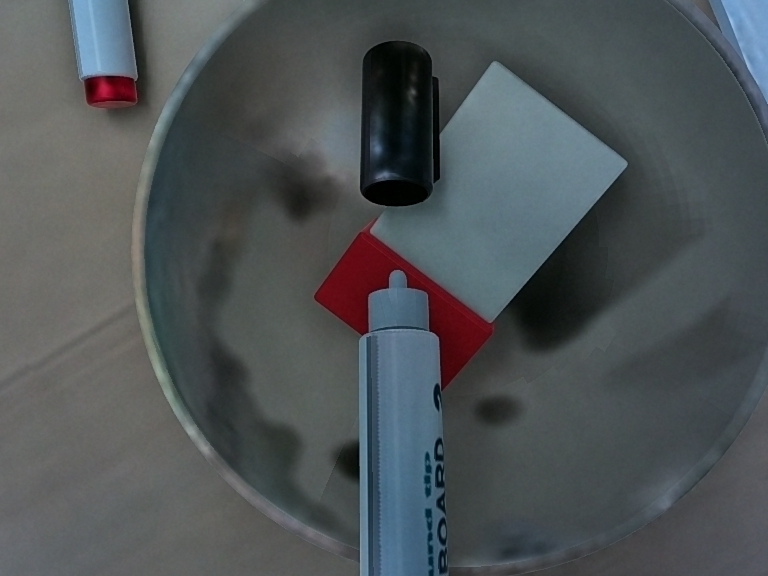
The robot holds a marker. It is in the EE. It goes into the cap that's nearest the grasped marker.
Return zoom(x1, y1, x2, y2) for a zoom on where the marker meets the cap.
zoom(250, 90, 620, 460)
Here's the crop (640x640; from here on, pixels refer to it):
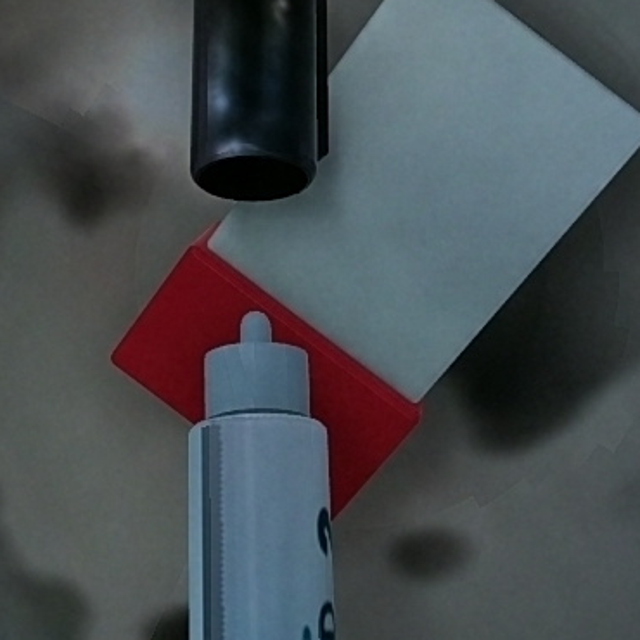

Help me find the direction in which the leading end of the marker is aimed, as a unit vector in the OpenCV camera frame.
[-0.02, -0.96, 0.29]

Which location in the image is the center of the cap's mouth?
(253, 180)

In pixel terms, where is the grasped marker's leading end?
(255, 312)

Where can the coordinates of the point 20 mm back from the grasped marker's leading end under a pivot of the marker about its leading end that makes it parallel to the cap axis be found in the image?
(254, 490)

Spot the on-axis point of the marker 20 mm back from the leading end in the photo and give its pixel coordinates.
(259, 490)

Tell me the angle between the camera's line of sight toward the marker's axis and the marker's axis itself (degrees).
71.7

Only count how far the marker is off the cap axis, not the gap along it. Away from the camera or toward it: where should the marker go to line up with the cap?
Away from it

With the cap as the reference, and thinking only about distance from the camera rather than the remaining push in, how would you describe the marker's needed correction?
Further from the camera

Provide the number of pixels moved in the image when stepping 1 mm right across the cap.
8.6

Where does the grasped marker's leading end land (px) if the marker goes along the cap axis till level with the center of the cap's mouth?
(255, 173)

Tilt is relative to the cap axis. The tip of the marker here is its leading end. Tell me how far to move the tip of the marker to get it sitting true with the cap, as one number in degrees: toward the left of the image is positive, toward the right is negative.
-1.5°

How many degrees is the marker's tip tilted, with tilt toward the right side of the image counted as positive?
-1.5°

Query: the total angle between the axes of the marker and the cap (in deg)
2.0

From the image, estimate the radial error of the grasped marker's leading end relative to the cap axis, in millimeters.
1.8
